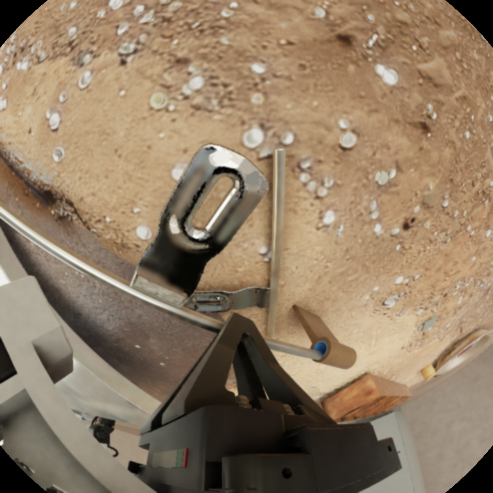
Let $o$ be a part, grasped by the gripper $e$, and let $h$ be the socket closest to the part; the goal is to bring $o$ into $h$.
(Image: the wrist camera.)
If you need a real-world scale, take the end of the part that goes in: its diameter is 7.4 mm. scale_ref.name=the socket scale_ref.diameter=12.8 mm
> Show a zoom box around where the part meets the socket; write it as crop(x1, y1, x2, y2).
crop(270, 320, 370, 420)
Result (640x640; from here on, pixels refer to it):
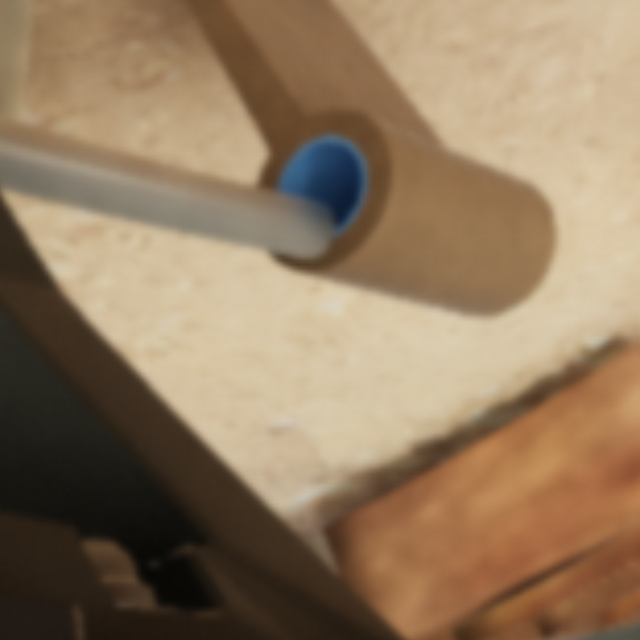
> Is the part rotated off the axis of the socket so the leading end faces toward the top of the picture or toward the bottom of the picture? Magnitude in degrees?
3° up
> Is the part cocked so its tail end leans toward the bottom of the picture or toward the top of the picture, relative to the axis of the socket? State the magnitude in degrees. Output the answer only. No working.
3° down
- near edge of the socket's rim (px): (358, 201)
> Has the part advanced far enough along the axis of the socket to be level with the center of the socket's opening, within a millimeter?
yes
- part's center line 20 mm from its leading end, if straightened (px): (215, 198)
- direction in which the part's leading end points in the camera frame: [0.81, 0.45, 0.37]
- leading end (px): (316, 231)
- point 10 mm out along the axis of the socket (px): (273, 172)
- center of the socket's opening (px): (320, 189)
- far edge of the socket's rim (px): (284, 177)
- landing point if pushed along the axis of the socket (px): (319, 232)
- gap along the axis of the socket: 0.6 mm
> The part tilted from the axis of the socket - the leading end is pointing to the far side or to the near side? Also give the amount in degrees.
1° to the near side
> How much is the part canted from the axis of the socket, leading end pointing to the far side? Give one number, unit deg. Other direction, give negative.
-1
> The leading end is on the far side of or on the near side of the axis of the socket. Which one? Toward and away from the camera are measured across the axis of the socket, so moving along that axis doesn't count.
near side
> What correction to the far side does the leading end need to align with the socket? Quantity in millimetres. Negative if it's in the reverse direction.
+2.4
